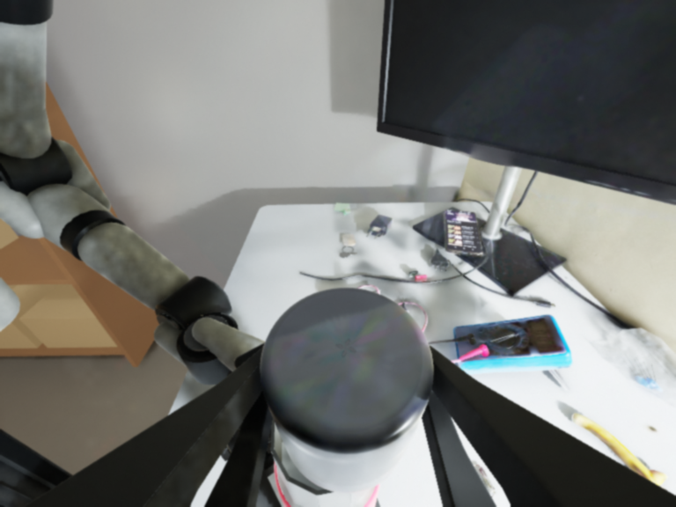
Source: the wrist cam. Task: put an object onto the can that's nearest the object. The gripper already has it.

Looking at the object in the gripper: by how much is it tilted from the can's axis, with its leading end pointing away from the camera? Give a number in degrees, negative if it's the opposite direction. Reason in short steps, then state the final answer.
If it were straight, the object would be seen about 25° from end-on
It's seen about 19° from end-on
Its tail end leans 25 - 19 = 6° closer to the camera, so its leading end points farther from the camera
Final answer: 6

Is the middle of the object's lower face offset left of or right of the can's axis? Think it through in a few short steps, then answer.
Leading end at (345, 410), can at (326, 423)
Gap along the axis ≈ 5.4 mm
Pushed straight on, it lands at (345, 416)
Its miss has a component of 19.4 px right
Scale that way ≈ 2.34 px/mm
Offset = 19.4 / 2.34 = 8.3 mm
Final answer: Right

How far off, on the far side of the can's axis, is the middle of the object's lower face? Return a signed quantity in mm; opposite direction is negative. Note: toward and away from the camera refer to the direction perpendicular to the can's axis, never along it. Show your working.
Leading end at (345, 410), can at (326, 423)
Gap along the axis ≈ 5.4 mm
Pushed straight on, it lands at (345, 416)
Its miss has a component of 6.0 px farther from the camera
Scale that way ≈ 2.47 px/mm
Offset = 6.0 / 2.47 = 2.4 mm
Final answer: 2.4

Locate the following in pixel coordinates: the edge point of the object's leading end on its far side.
(342, 351)

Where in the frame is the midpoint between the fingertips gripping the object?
(345, 353)

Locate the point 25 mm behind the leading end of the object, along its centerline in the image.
(345, 384)

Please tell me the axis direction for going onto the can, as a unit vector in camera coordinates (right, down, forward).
[0.01, 0.81, 0.59]

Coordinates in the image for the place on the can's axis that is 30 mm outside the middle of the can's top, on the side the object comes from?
(323, 385)

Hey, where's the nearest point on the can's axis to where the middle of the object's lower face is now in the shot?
(326, 417)
